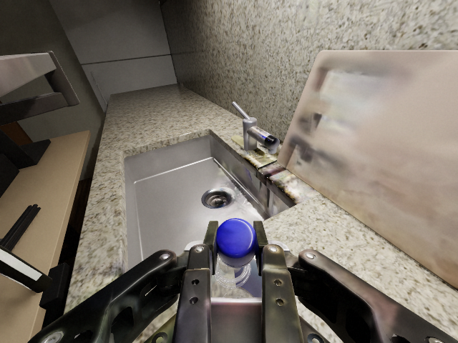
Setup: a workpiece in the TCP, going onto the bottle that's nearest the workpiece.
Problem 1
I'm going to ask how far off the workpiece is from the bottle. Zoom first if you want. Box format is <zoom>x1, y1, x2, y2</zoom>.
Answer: <zoom>190, 210, 290, 310</zoom>
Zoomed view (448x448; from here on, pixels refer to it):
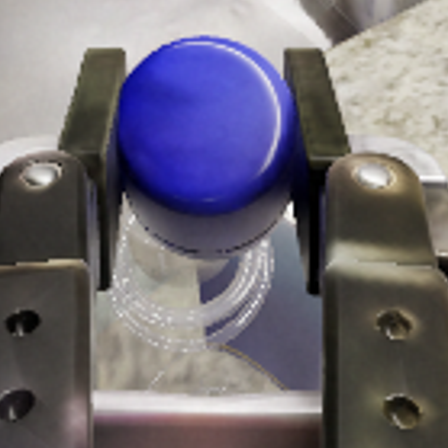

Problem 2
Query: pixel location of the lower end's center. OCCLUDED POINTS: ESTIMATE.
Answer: [208, 169]

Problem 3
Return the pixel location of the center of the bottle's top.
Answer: [176, 187]

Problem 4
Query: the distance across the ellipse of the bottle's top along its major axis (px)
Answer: 135

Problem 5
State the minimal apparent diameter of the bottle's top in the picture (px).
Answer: 126

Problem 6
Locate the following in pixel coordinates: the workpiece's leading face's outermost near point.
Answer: [221, 261]

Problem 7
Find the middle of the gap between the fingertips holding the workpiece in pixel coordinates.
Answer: [203, 98]

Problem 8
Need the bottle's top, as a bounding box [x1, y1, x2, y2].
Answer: [108, 128, 243, 255]

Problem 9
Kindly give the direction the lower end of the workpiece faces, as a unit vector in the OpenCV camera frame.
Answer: [0.07, 0.70, 0.71]

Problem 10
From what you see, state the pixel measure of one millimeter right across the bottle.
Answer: 5.3

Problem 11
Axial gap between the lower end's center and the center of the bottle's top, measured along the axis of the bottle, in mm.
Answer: 8.7 mm

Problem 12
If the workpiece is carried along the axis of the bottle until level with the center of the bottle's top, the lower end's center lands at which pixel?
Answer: [211, 194]

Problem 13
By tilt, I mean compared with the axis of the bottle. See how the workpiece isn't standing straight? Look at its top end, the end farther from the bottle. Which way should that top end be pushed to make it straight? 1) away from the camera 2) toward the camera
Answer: 1

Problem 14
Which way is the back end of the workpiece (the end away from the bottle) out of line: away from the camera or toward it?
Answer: Toward it

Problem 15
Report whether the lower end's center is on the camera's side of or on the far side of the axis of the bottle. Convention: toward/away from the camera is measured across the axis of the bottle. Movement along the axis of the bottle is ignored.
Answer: Camera's side
